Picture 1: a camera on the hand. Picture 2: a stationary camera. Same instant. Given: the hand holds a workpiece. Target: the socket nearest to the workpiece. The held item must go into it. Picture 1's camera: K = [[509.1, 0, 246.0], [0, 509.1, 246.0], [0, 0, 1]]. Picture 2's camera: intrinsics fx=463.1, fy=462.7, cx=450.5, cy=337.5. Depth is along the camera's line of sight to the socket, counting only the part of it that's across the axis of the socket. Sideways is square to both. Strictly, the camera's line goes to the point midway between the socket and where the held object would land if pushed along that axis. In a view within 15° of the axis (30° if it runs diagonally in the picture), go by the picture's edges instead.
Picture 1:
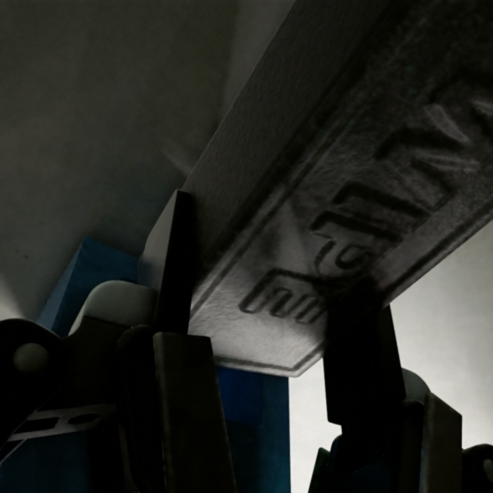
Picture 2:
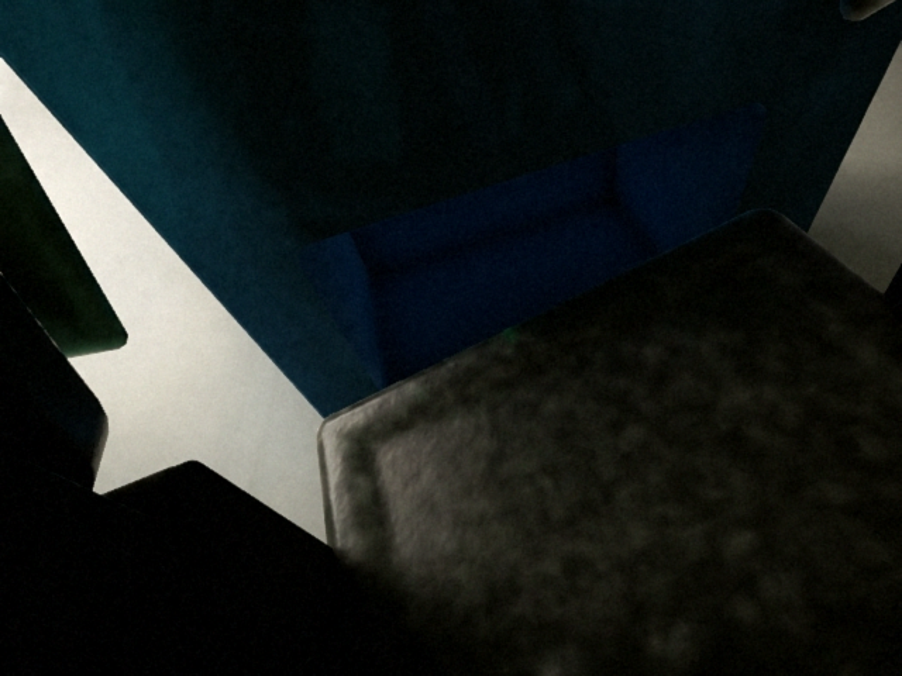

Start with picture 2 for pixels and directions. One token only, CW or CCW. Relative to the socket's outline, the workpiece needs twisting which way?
CW

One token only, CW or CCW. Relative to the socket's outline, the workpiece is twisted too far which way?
CCW

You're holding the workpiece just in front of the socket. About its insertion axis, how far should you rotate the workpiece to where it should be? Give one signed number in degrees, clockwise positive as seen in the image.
+10°

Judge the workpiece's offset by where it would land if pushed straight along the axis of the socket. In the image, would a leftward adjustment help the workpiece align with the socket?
No

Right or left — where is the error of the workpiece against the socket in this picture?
Left

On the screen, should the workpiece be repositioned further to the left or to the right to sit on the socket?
It should be repositioned further to the right.

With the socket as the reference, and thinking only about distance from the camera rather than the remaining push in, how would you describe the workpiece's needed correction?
Closer to the camera

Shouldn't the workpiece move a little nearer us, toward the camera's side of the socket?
Yes

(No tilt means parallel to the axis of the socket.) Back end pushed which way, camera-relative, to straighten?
Toward the camera.

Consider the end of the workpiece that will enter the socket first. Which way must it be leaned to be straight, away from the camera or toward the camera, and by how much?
Away from the camera, 2°

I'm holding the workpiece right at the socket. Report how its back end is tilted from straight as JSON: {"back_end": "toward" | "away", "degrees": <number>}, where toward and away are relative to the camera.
{"back_end": "away", "degrees": 2}

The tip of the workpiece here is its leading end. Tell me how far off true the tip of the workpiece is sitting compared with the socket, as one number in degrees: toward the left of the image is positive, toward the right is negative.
3°

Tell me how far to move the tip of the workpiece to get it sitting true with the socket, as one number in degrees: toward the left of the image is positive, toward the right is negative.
-3°

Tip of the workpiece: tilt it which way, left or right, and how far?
3° to the right
